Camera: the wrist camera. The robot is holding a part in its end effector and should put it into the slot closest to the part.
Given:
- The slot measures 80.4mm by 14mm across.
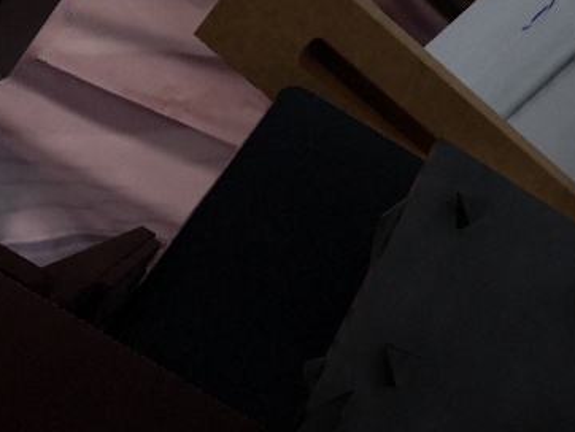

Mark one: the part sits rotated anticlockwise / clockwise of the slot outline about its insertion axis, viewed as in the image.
anticlockwise
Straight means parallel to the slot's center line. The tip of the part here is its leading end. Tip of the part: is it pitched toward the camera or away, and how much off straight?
Toward, 16°
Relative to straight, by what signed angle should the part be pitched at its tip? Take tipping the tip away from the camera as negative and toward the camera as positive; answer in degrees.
-16°
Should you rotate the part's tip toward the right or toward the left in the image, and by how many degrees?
Toward the left, 6°
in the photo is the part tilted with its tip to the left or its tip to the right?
right
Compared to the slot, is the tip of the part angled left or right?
Right.
